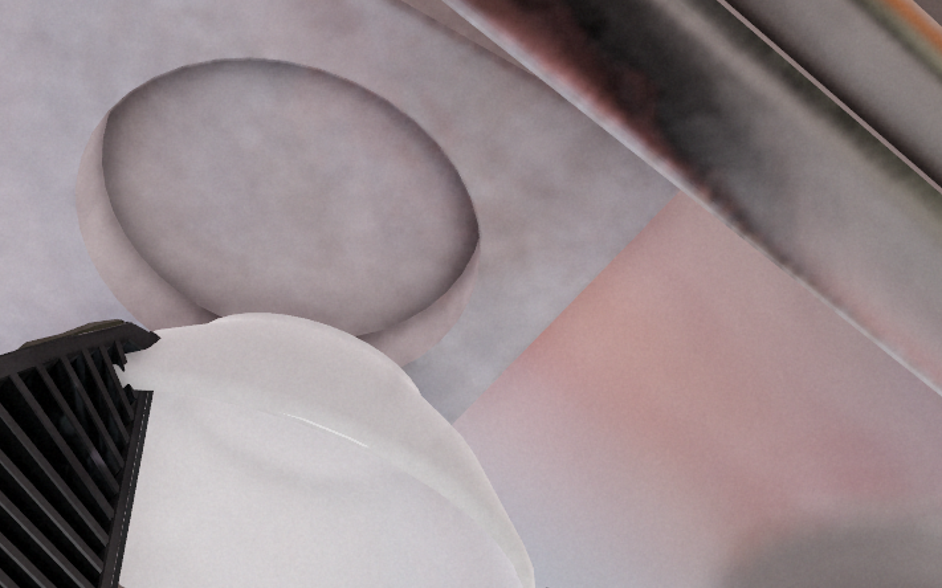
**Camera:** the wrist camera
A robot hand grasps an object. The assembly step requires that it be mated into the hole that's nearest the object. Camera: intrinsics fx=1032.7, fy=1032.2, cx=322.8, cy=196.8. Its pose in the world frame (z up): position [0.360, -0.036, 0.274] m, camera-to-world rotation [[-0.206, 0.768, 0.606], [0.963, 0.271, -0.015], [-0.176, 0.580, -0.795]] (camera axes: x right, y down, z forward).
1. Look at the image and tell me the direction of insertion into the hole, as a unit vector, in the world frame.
[0.00, 0.00, -1.00]

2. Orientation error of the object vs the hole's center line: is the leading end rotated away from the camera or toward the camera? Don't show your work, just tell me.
toward

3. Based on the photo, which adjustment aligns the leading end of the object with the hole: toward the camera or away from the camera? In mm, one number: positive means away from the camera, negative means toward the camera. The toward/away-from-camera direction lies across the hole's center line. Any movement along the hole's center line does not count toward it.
-17.7

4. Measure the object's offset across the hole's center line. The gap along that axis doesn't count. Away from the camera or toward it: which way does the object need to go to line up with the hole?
toward

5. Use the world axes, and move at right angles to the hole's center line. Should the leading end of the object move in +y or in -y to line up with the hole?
-y

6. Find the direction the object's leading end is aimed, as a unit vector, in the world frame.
[-0.20, 0.05, -0.98]

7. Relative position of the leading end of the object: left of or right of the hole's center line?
right

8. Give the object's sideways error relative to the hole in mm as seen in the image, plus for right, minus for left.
+10.3 mm

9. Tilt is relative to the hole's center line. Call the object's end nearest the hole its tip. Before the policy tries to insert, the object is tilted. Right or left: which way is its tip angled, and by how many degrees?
Right, 2.7 degrees

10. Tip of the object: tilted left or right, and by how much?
Right by 2.7°
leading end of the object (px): (303, 390)
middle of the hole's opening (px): (272, 240)
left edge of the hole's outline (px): (76, 181)
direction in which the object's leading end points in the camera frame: [0.26, -0.71, 0.65]
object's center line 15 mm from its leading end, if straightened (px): (281, 474)
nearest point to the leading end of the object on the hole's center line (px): (258, 282)
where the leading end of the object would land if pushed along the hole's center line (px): (314, 347)
